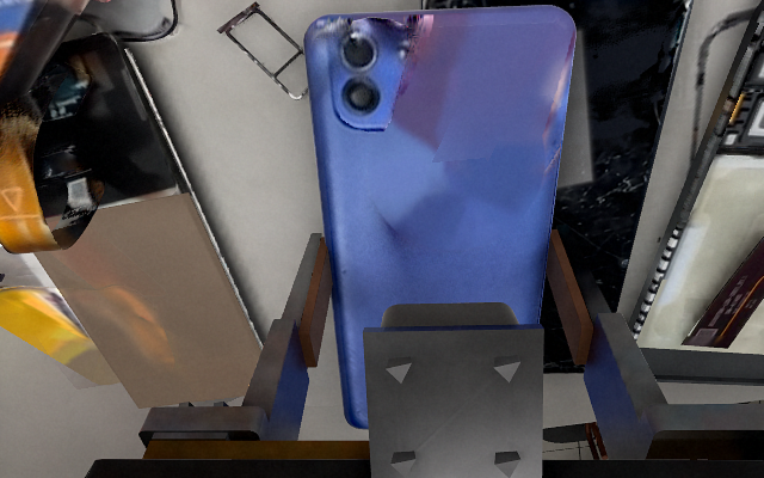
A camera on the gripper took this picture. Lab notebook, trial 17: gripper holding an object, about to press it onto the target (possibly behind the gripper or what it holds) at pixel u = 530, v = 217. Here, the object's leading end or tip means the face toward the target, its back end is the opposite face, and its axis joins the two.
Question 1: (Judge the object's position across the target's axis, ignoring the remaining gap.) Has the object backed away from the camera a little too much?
Yes
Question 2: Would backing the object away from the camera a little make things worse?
Yes
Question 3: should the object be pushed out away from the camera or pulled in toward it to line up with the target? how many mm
pulled in toward the camera, 2.1 mm
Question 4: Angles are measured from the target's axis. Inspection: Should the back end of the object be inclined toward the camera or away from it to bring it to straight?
The back end should be inclined 4° away from the camera.
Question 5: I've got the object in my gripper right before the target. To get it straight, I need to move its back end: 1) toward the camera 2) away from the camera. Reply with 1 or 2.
2
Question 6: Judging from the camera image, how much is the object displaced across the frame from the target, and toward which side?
35.2 mm toward the left
